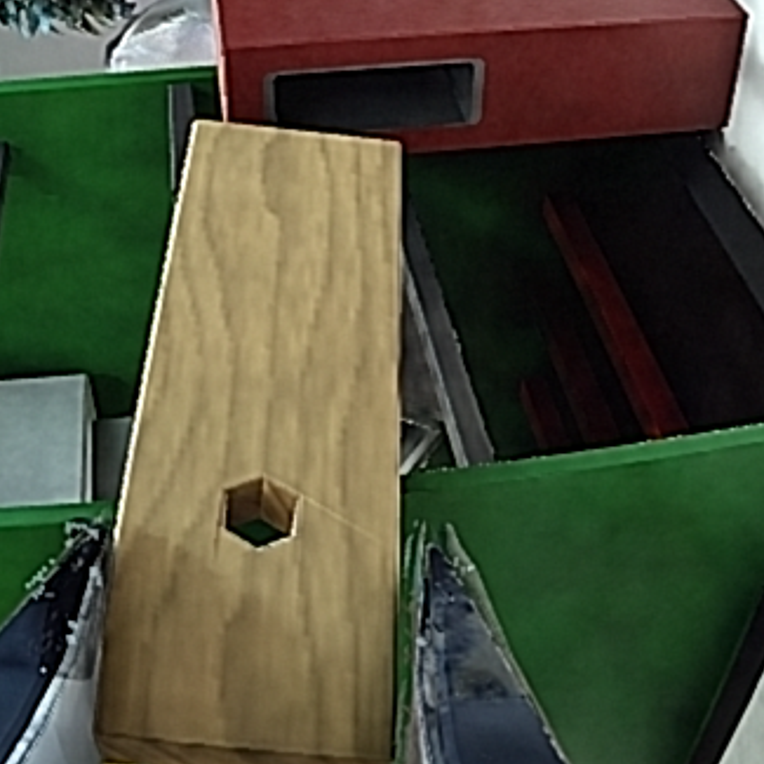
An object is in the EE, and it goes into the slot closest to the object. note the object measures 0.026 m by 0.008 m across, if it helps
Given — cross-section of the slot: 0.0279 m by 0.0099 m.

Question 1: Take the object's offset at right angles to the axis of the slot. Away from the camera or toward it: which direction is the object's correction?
Away from the camera.
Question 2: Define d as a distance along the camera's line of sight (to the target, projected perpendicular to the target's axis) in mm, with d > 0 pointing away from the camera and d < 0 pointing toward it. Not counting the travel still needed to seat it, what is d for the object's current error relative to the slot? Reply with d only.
-4.1
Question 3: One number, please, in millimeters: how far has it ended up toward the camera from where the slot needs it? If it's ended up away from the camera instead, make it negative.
+4.1 mm
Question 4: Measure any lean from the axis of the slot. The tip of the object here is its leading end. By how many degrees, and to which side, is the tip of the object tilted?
11° to the right
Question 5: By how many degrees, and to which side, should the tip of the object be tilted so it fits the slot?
11° to the left
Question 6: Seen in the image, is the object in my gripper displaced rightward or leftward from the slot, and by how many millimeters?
Leftward, 11.9 mm
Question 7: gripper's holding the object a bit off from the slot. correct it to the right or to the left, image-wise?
to the right
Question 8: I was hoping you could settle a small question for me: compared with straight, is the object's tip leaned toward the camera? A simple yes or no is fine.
Yes
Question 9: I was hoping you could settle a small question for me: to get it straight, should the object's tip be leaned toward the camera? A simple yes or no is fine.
No
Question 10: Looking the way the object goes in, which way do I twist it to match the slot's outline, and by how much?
Counterclockwise, 6°
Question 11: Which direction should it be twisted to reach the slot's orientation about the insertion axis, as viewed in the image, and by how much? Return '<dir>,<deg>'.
counterclockwise,6
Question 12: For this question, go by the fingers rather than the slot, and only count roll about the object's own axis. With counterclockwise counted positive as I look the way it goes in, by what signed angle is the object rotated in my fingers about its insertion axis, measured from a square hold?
-5°
